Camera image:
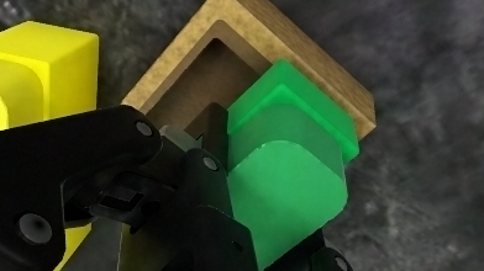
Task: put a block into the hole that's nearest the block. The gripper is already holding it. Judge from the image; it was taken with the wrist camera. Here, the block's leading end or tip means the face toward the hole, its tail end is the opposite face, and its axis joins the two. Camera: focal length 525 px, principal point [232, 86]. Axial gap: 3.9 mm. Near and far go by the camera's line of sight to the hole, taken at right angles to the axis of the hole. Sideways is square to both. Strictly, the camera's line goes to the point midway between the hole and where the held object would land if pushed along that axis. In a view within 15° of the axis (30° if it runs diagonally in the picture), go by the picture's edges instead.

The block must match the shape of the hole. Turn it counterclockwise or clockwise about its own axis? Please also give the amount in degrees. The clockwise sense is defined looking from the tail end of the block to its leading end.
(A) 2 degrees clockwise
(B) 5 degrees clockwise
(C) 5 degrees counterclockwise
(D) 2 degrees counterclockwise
D

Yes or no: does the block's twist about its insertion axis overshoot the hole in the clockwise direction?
Yes

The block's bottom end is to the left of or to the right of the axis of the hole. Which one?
Right

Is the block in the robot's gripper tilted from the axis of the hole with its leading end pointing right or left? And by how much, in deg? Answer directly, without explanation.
8 degrees left

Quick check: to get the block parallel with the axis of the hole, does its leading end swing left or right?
Right
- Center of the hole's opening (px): [193, 136]
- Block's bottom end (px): [250, 150]
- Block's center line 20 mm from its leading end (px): [245, 187]
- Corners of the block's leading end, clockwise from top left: [155, 177], [282, 56], [355, 120], [223, 229]
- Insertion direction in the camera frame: [0.21, -0.34, 0.92]
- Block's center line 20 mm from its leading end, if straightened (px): [238, 181]
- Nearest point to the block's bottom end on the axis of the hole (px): [189, 141]
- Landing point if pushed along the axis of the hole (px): [252, 145]
